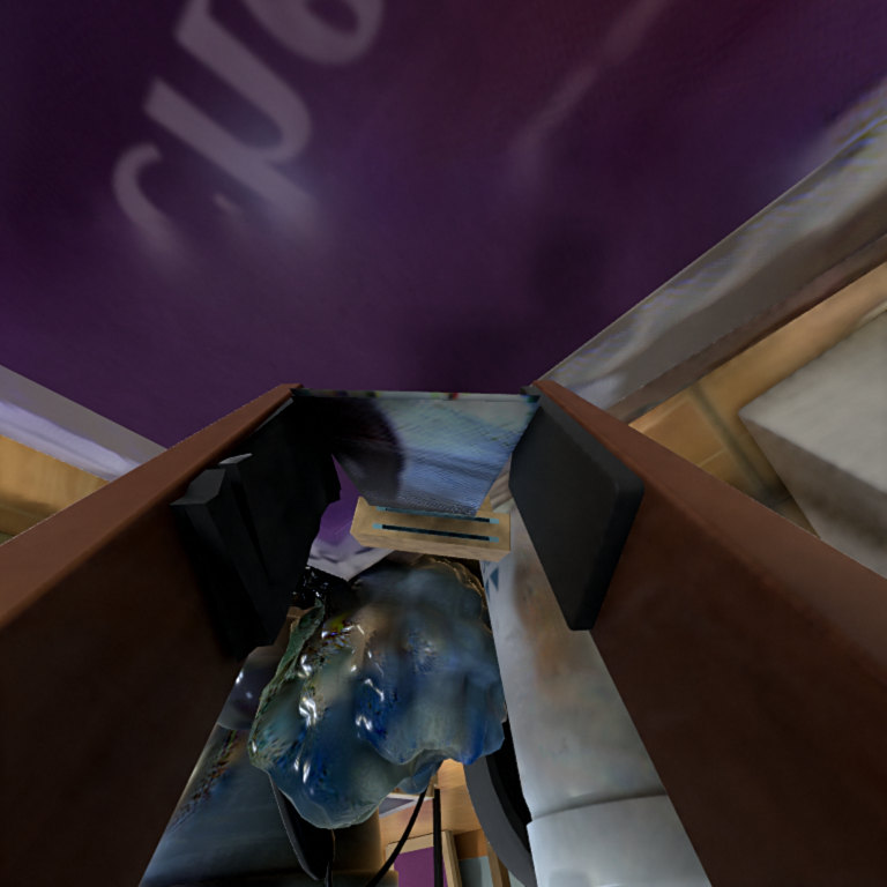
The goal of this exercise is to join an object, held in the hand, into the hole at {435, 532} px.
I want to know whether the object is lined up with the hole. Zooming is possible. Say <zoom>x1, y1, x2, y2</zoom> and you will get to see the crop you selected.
<zoom>270, 300, 580, 610</zoom>
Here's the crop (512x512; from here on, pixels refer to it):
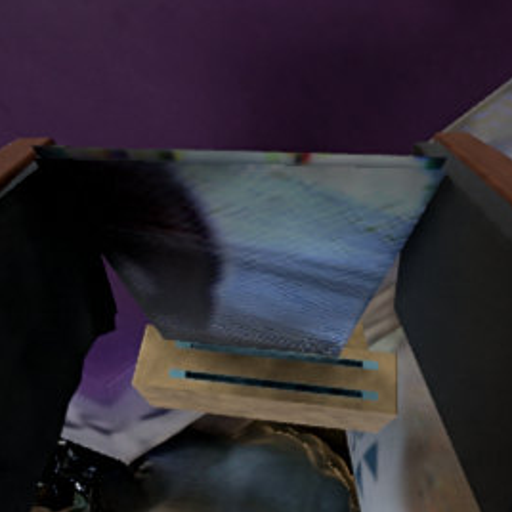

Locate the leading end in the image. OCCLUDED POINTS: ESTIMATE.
(251, 346)

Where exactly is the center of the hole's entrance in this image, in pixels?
(273, 384)

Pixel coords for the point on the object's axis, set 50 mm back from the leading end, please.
(248, 281)

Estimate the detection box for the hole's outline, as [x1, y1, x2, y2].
[185, 370, 362, 398]

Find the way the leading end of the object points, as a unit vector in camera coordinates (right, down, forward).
[-0.05, 0.41, 0.91]

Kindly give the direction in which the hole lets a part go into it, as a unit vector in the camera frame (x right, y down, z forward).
[-0.04, 0.50, 0.87]

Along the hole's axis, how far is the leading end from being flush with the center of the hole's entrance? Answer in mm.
Unclear when looking along the axis: roughly 0 to 9 mm. A look from the side would help.

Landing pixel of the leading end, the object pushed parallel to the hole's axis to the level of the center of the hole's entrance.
(251, 350)

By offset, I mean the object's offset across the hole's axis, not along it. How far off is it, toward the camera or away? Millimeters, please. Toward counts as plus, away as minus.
-8.7 mm

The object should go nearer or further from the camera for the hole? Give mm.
Nearer, 8.7 mm.

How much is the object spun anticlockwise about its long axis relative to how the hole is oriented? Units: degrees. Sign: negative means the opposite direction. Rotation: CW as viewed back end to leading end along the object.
2

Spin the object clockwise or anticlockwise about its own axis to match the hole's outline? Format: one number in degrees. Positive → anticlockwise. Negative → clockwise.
-2

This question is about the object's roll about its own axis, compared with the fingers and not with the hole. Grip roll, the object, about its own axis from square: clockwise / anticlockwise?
clockwise

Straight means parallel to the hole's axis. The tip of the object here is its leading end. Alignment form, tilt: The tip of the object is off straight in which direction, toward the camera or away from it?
The tip is off straight by 6° away from the camera.

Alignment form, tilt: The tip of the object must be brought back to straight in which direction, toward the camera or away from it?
The tip must be brought back 6° toward the camera.
